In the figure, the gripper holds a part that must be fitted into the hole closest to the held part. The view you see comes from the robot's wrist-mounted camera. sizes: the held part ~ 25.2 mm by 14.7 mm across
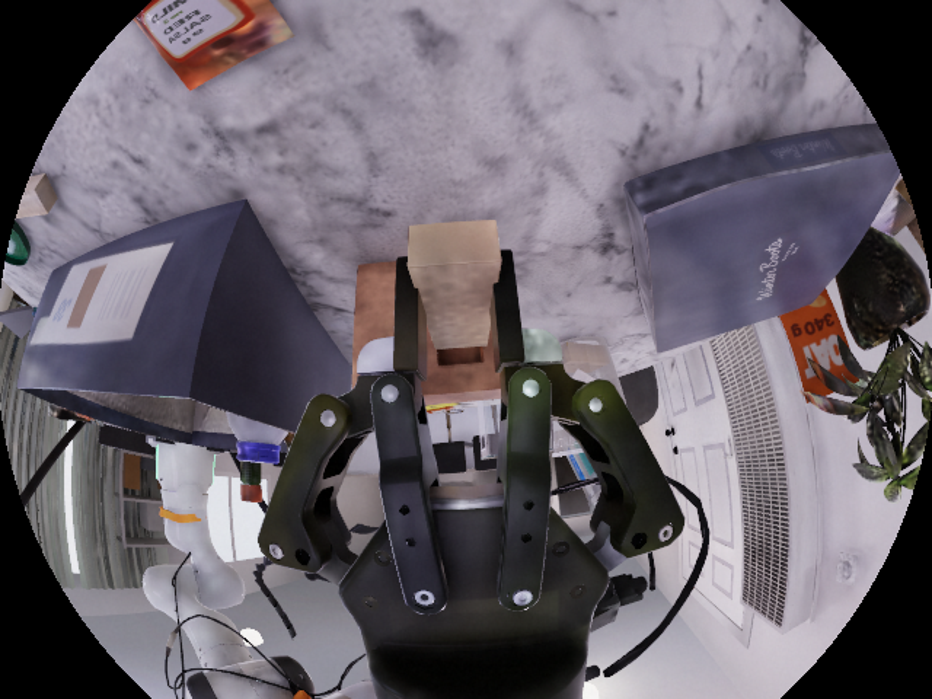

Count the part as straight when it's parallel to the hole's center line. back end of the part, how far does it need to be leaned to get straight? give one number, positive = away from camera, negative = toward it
+5°
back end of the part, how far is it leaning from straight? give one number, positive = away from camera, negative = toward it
-5°
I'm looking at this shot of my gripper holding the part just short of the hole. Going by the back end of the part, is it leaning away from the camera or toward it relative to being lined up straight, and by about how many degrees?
Toward the camera, 5°
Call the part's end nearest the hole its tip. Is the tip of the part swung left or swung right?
It's swung right.
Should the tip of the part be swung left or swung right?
It should be swung left.
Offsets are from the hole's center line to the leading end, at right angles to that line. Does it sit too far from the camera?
No.
